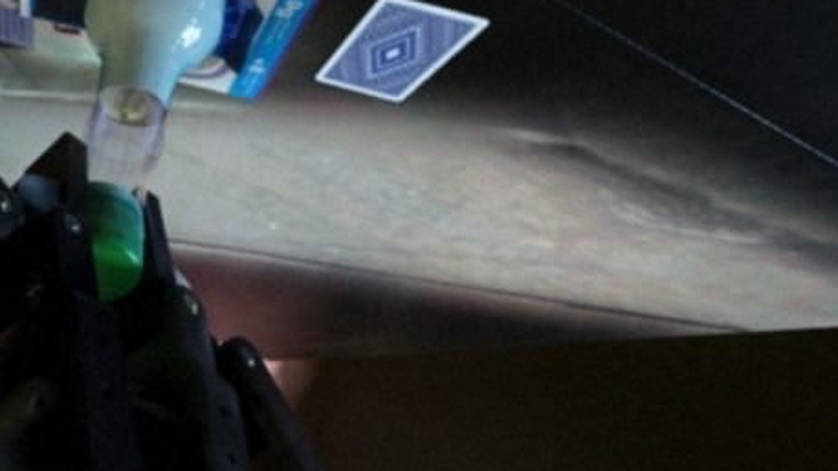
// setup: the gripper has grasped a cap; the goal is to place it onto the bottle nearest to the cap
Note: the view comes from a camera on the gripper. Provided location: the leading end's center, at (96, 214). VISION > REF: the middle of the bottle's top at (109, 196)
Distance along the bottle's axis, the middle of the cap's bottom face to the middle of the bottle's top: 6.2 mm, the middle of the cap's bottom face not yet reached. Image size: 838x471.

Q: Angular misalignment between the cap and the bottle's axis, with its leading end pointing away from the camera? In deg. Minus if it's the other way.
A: +23
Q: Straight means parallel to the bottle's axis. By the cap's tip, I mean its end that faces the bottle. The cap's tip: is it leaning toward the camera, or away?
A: away
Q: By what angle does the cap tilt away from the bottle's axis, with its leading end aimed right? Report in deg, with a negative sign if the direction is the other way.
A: -8
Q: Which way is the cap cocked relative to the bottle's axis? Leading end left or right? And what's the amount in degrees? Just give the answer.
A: 8 degrees left
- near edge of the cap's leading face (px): (101, 180)
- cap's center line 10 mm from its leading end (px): (94, 241)
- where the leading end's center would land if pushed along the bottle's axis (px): (101, 194)
